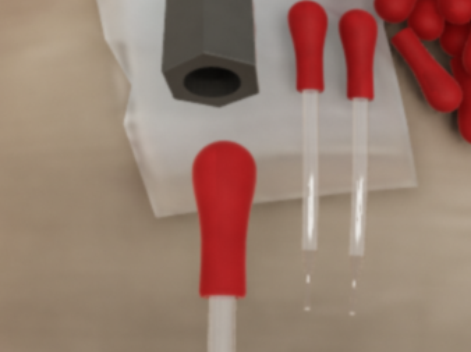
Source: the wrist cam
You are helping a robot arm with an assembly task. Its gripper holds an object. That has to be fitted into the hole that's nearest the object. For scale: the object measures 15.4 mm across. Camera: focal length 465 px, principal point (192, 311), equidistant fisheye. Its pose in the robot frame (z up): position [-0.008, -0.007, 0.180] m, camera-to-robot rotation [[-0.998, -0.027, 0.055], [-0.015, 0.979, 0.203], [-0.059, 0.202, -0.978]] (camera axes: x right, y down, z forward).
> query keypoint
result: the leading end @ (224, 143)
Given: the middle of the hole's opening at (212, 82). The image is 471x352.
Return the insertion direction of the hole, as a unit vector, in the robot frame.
[0.01, -0.96, -0.29]
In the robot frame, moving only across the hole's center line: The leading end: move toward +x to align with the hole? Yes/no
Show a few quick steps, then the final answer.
Move to the right ≈ -3.2 mm, along [-1.00, -0.01, 0.00]
Move away from the viewer ≈ 9.5 mm, along [0.00, 0.29, -0.96]
x: -3.2 × -1.0 + 9.5 × 0.0 = 3.2 mm
Final answer: Yes
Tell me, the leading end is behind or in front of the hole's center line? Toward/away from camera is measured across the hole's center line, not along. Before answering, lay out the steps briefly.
Leading end at (224, 143), hole at (212, 82)
Gap along the axis ≈ 24.1 mm
Pushed straight in, it lands at (223, 63)
Its miss has a component of 19.1 px toward the viewer
Scale that way ≈ 2.01 px/mm
Offset = 19.1 / 2.01 = 9.5 mm
Final answer: In front
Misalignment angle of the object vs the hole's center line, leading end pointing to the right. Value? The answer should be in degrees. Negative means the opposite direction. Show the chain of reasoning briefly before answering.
Leading end at (224, 143)
30 mm back along its center line: (223, 264)
If it were straight, that would be at (224, 264)
The difference has a component of 1.4 px to the left
At about 4.44 px/mm, that's 1.4 / 4.44 = 0.3 mm
Its back end leans asin(0.3 / 30) = 1° that way, so its leading end points to the right
Final answer: +1
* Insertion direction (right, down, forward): [0.02, -1.00, 0.09]
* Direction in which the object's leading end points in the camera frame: [0.03, -1.00, 0.09]
